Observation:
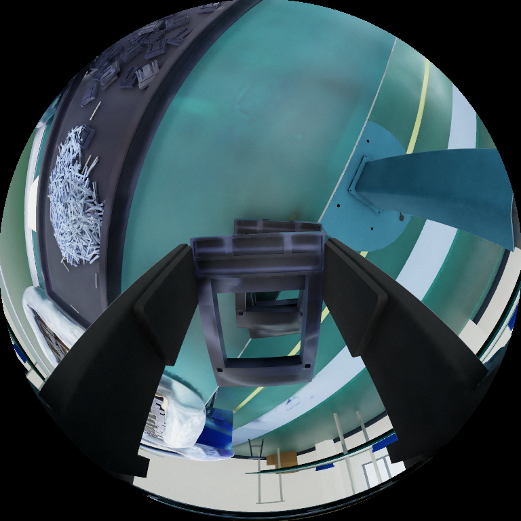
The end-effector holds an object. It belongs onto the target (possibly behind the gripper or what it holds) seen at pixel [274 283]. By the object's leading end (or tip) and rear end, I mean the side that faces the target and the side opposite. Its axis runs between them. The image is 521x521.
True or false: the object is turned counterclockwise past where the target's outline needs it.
True

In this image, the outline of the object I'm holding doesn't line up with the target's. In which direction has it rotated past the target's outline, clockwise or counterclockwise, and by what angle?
Counterclockwise, 4°.

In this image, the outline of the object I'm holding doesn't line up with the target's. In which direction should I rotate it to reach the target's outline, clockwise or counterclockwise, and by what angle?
Clockwise, 4°.

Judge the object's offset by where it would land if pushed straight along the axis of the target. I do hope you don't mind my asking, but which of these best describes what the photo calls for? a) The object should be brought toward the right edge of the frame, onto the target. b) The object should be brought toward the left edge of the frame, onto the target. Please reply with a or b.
a

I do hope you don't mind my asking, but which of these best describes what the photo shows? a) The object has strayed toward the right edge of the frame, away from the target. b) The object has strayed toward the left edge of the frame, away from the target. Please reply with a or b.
b

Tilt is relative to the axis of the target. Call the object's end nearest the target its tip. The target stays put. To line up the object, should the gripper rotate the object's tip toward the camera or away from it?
Rotate the tip 9° toward the camera.

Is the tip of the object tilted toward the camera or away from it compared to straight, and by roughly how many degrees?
Away from the camera, 9°

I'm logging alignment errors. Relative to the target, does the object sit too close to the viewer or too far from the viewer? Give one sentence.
It sits too close to the viewer.

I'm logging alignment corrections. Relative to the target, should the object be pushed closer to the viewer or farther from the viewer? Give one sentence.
It should be pushed farther from the viewer.
